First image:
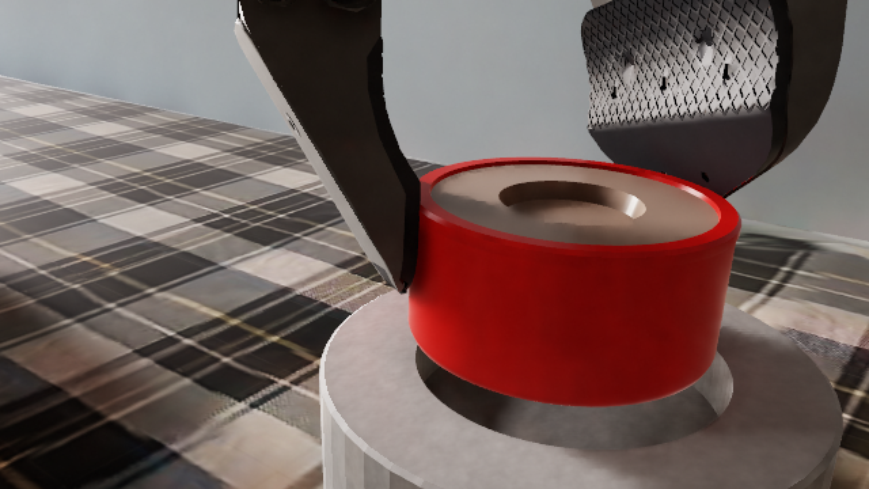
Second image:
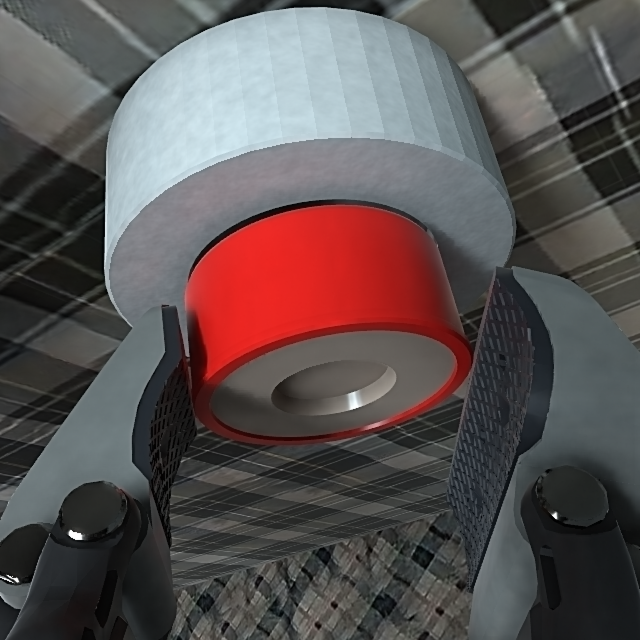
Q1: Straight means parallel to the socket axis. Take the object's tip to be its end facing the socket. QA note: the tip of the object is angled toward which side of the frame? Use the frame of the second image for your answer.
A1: Left
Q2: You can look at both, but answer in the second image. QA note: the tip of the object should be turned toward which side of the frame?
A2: Right
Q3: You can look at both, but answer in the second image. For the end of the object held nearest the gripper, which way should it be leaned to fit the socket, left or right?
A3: left
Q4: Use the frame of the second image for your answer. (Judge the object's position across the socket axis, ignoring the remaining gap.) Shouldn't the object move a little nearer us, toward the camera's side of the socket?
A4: No
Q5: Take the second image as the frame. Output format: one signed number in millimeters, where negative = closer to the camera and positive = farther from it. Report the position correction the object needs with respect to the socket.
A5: 3.9
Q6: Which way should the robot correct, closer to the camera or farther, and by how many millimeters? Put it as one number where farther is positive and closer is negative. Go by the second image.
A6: +3.9 mm
